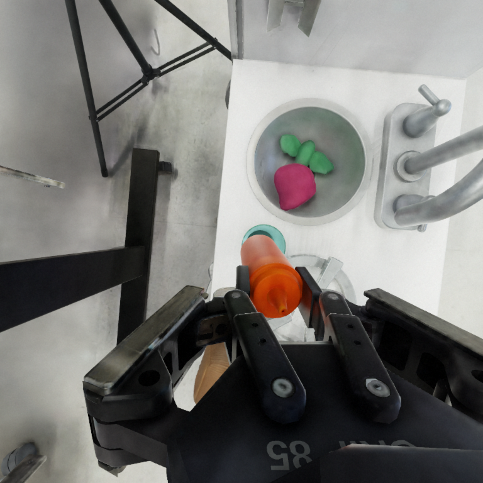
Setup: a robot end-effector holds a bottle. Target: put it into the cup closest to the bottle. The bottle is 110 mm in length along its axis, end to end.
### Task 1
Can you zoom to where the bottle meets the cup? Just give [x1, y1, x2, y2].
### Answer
[170, 180, 320, 330]
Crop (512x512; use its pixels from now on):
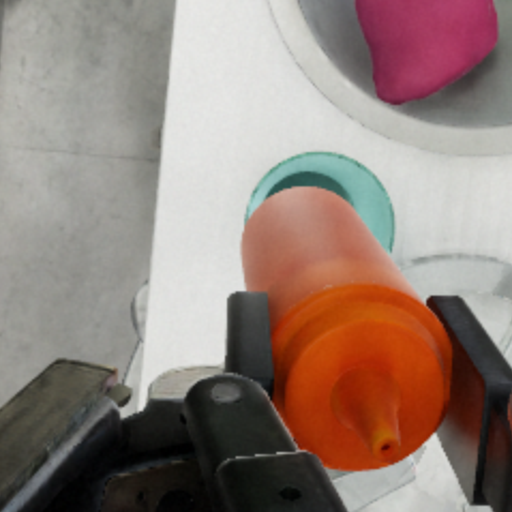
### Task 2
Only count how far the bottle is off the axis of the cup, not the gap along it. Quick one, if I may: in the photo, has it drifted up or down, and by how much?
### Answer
Down, 3.4 mm
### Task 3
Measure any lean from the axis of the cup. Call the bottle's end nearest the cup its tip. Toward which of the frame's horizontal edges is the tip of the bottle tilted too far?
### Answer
Toward the top edge
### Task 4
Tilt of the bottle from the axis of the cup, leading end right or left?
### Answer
left
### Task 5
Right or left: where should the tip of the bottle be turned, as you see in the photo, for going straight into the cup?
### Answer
right
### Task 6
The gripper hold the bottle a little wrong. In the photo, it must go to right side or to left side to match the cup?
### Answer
Right side
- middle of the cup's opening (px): [319, 227]
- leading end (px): [303, 247]
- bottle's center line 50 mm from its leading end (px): [329, 312]
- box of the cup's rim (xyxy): [248, 155, 391, 298]
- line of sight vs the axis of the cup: 5°
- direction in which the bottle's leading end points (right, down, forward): [-0.05, -0.23, 0.97]
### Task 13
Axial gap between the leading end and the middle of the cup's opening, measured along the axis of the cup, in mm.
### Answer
Hard to tell when looking along the axis: probably 19 to 48 mm. A side view would help.
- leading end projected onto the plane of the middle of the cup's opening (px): [296, 238]
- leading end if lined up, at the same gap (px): [330, 234]
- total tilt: 12°
